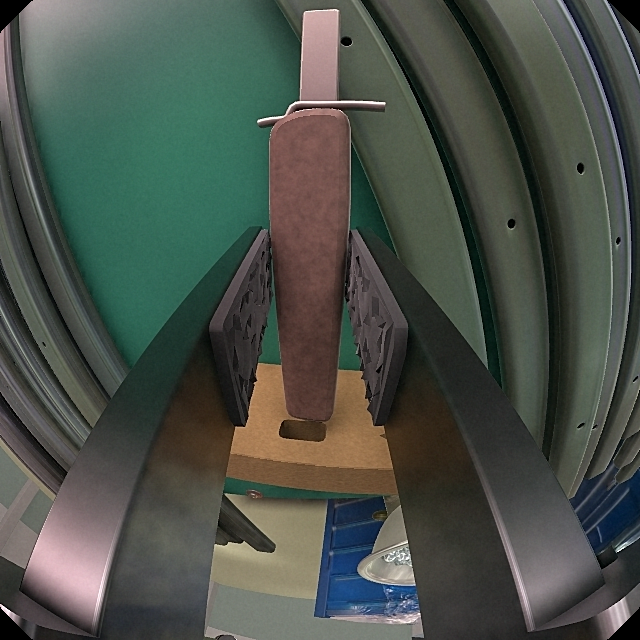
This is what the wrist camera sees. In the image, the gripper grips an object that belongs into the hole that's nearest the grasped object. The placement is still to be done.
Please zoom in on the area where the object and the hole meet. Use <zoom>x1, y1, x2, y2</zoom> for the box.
<zoom>220, 230, 470, 480</zoom>
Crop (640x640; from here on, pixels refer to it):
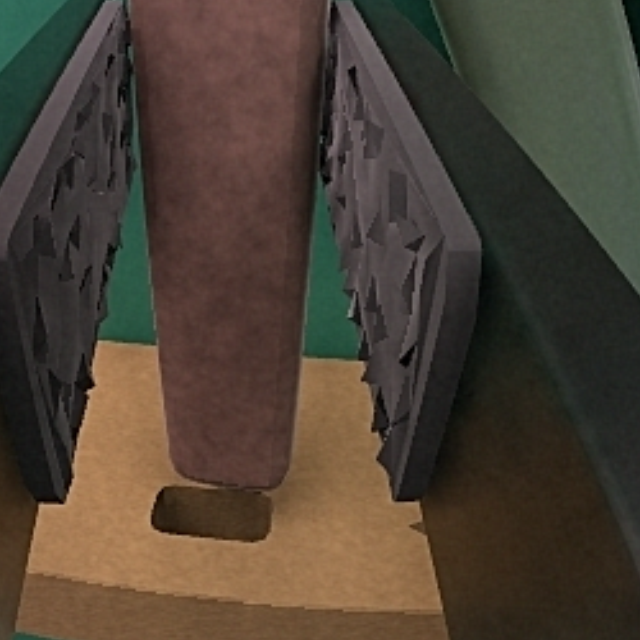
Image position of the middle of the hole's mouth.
(212, 513)
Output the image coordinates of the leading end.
(232, 471)
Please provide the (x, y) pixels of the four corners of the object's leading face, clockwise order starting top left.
(190, 444), (286, 458), (277, 499), (176, 484)
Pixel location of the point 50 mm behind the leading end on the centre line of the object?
(232, 167)
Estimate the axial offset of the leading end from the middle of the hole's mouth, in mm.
10 mm
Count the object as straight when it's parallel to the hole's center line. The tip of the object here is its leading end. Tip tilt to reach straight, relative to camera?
2° away from the camera.
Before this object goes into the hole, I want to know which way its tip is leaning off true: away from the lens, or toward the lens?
Toward the lens
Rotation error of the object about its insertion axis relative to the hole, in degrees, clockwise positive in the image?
+4
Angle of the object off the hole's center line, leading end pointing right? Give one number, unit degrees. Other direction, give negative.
-1
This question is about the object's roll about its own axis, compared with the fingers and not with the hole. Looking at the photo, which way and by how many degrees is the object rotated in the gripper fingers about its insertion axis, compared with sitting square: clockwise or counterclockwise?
clockwise, 12°
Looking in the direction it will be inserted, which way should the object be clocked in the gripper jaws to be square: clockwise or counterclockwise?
Counterclockwise
